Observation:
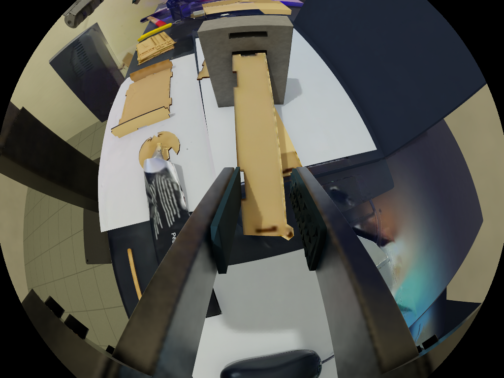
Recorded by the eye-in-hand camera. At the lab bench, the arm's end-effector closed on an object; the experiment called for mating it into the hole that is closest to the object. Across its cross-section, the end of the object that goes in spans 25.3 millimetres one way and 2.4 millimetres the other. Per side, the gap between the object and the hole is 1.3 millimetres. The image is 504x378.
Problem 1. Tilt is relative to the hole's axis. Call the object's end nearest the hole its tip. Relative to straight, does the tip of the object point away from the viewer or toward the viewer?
toward
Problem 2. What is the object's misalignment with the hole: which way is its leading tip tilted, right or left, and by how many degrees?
Left, 2 degrees
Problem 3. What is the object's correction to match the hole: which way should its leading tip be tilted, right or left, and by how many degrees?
Right, 2 degrees
